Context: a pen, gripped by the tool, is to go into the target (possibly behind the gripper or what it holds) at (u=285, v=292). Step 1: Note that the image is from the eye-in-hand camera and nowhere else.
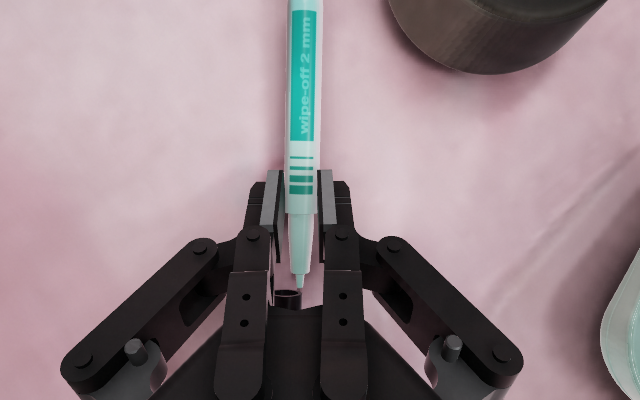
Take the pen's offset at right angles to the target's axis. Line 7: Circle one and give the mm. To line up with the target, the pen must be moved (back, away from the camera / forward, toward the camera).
Forward, toward the camera, 5 mm
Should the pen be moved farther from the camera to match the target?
No
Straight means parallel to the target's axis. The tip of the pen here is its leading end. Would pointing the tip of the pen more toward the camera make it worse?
No
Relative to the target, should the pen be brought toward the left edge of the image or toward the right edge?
It should be brought toward the left edge.
